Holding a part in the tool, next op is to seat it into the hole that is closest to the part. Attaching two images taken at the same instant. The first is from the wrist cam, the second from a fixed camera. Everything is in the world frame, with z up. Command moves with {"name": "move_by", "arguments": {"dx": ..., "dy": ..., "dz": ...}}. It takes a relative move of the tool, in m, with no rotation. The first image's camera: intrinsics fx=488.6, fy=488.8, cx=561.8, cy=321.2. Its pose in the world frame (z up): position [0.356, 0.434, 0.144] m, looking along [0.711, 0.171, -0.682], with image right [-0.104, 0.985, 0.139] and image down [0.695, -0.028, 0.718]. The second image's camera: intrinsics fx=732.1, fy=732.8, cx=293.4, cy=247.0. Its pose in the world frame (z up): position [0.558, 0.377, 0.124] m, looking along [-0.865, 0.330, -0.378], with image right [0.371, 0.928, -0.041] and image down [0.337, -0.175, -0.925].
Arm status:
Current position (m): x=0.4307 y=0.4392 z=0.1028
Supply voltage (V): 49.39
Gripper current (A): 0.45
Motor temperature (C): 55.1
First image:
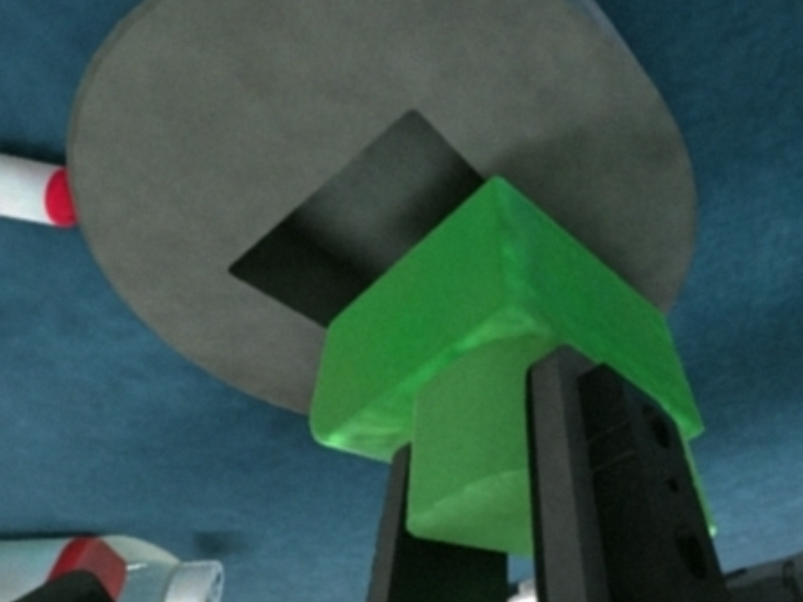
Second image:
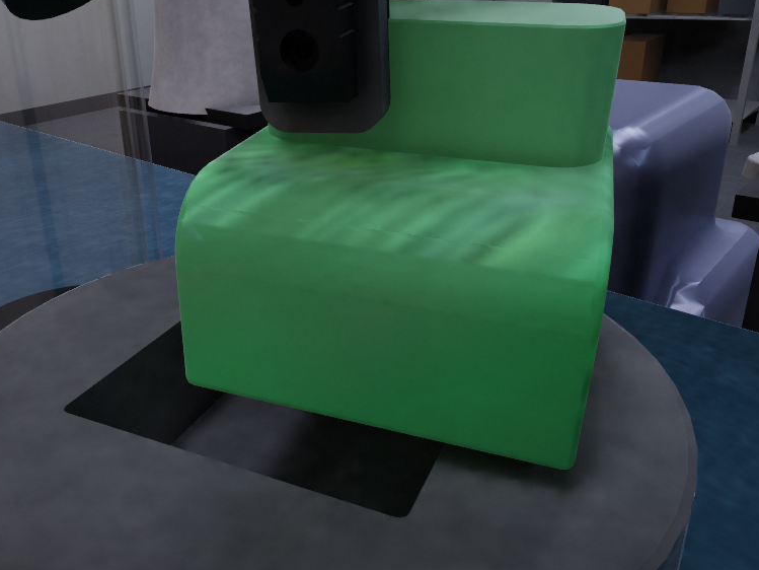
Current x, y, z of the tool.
x=0.4307 y=0.4392 z=0.1028
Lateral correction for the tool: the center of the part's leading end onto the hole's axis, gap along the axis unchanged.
{"name": "move_by", "arguments": {"dx": -0.0069, "dy": -0.0201, "dz": 0.0000}}
